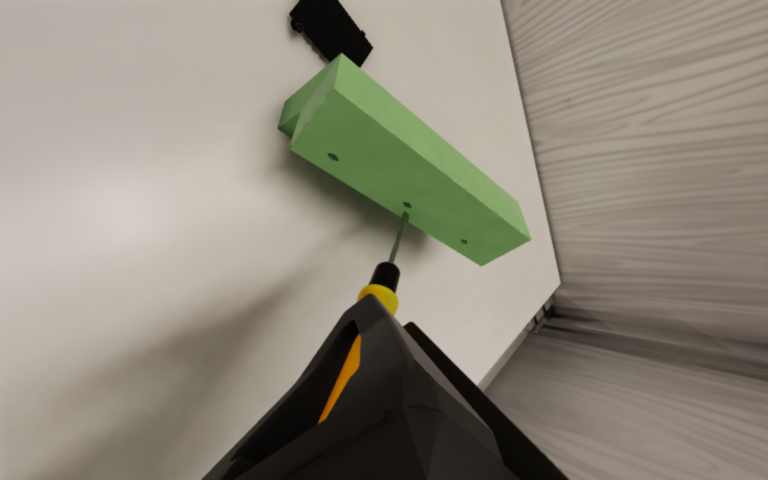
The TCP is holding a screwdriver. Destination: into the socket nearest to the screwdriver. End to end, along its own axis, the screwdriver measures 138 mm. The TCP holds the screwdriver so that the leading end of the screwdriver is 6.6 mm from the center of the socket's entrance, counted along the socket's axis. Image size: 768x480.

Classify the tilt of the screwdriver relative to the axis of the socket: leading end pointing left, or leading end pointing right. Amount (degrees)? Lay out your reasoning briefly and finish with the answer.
Leading end at (406, 213)
50 mm back along its center line: (387, 272)
If it were straight, that would be at (411, 288)
The difference has a component of 22.4 px left
At about 2.15 px/mm, that's 22.4 / 2.15 = 10.4 mm
Its rear end leans asin(10.4 / 50) = 12° that way, so its leading end points right
Final answer: 12° right
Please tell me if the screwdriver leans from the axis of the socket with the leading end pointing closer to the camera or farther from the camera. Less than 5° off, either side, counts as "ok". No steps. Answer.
farther
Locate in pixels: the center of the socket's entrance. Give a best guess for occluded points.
(407, 204)
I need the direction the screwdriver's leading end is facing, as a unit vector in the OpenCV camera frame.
[0.23, -0.61, 0.76]
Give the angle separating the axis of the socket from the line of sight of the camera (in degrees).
44
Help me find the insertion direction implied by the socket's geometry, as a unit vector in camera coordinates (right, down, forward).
[0.00, -0.77, 0.64]
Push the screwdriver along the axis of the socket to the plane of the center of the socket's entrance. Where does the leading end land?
(406, 205)
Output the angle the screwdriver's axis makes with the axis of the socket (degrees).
17
